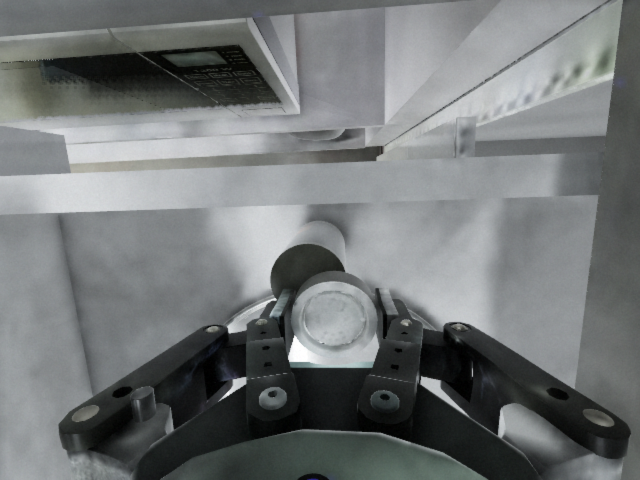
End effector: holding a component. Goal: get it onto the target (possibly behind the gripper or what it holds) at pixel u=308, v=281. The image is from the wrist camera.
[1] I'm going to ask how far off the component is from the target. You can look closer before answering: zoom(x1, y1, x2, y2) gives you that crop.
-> zoom(200, 220, 440, 460)
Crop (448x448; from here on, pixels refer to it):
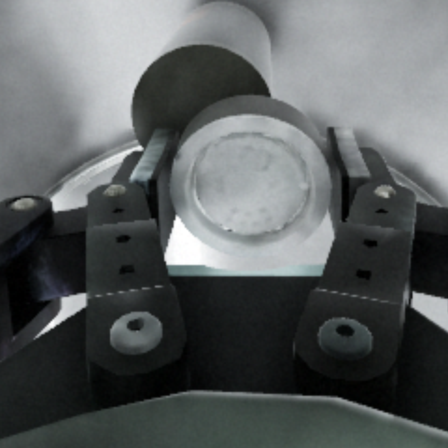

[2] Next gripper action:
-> Swing the component's tail end 7 degrees to the near side, pivoting on its leading end. Move the component 15.2 mm left and 8.9 mm to the near side. Then slide it straight on.
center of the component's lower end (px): (251, 164)
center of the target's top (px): (202, 114)
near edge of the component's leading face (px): (261, 95)
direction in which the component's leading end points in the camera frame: [0.06, -0.31, 0.95]
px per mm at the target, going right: 3.5
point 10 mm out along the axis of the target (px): (198, 126)
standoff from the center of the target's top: 8.9 mm
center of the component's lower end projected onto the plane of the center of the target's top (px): (251, 151)
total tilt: 7 degrees
